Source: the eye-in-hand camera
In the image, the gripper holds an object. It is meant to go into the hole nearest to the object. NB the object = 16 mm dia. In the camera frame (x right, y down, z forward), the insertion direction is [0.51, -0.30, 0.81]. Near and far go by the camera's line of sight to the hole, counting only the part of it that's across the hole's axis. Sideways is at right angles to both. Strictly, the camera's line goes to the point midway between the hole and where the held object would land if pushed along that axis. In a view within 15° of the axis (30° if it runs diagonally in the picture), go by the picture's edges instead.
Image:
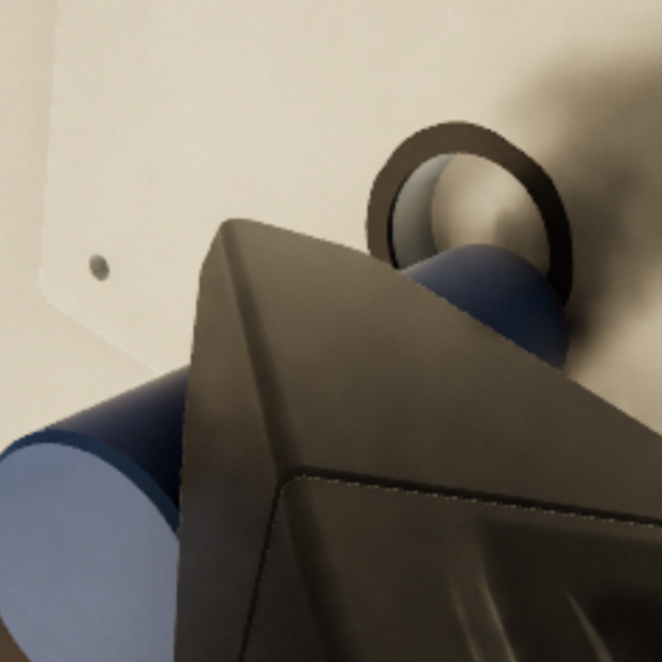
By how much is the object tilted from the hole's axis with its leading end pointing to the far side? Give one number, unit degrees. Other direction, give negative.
+5
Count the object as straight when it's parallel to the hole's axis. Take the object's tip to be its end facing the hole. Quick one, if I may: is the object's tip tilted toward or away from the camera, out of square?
Away
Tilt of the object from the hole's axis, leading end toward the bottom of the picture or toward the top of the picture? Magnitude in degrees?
0 degrees
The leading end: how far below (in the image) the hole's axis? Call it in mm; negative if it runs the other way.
+7.6
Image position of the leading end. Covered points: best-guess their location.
(487, 329)
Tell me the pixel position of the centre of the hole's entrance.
(464, 246)
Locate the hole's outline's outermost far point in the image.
(400, 284)
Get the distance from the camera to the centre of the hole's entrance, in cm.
9.4 cm
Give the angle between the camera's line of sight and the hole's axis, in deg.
33
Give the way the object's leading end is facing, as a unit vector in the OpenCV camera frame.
[0.44, -0.26, 0.86]
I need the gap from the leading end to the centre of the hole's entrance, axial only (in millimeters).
1.5
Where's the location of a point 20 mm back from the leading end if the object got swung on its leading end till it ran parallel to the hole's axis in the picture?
(359, 409)
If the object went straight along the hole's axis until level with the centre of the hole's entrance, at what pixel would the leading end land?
(495, 324)
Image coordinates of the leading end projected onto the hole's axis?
(456, 250)
